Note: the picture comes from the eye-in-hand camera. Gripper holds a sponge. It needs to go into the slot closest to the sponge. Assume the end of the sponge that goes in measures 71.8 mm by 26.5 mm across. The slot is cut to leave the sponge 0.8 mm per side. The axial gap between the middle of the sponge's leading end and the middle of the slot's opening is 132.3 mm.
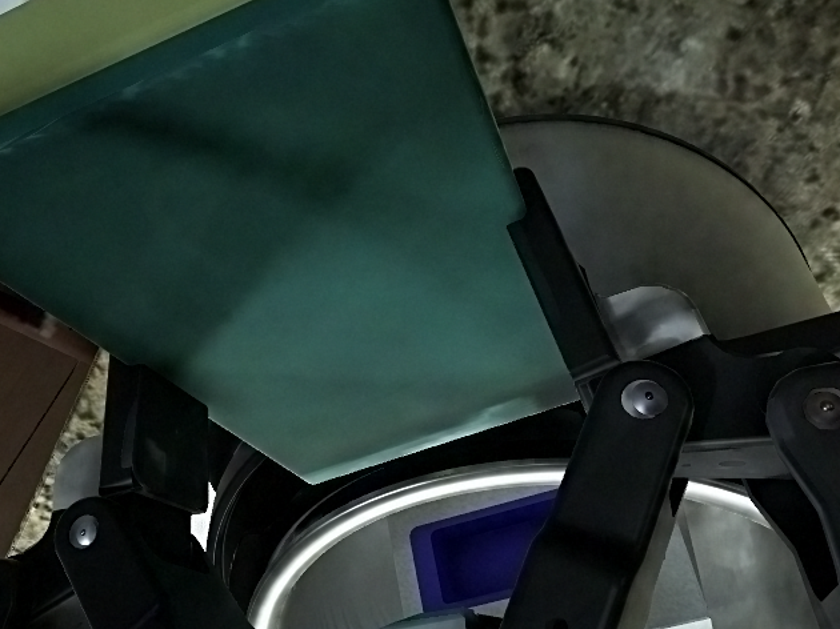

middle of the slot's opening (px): x=529, y=543
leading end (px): x=435, y=394
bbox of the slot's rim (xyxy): [429, 481, 640, 604]
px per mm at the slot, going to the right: 2.7
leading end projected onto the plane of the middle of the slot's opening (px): x=539, y=518

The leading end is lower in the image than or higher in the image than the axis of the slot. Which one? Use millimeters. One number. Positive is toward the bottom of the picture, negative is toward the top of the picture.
-9.1

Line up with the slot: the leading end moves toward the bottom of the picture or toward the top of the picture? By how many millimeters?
down, 9.1 mm

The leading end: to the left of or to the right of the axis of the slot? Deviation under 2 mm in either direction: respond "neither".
right

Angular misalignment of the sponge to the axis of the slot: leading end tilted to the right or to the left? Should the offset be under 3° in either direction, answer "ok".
ok

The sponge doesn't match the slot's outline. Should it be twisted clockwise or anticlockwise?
clockwise

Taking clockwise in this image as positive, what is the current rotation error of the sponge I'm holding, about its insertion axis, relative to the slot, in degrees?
-2°
